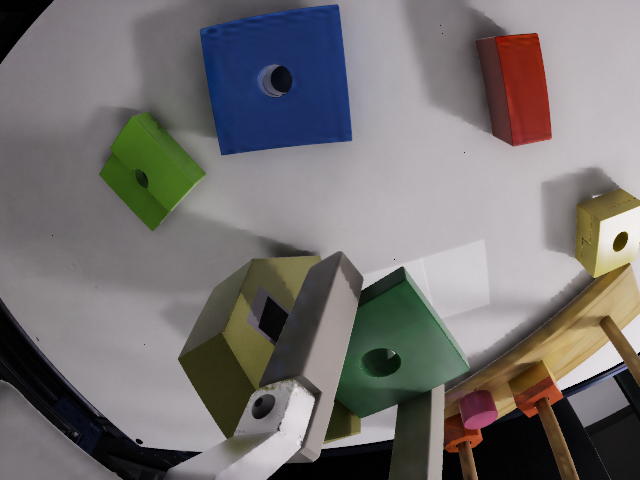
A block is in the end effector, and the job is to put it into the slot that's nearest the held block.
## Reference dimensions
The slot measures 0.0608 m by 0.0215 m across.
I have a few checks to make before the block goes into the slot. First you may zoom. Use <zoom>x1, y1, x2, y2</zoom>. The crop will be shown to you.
<zoom>240, 190, 530, 480</zoom>
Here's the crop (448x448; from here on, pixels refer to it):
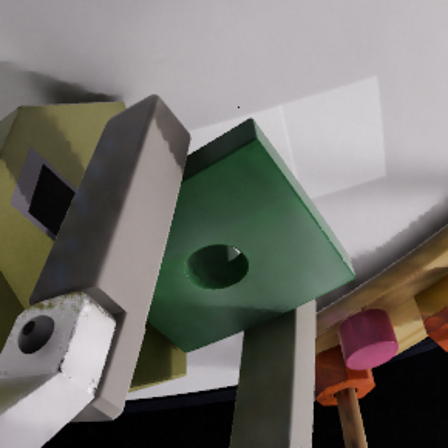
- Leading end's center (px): [132, 282]
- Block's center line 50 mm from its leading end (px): [276, 211]
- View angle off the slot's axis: 58°
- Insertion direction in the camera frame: [-0.77, 0.53, 0.35]
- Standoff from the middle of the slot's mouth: 1.9 mm
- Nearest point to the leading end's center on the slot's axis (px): [109, 244]
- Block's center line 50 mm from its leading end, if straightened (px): [275, 212]
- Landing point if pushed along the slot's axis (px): [127, 284]
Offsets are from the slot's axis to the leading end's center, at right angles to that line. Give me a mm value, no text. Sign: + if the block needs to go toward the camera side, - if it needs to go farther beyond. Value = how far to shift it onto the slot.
2.1
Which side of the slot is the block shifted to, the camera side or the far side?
The far side, 2.1 mm.
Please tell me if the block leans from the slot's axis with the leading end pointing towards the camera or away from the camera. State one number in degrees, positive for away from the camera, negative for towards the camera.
-1
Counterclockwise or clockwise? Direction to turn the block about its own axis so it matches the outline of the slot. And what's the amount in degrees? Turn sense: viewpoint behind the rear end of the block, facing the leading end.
Counterclockwise, 5°
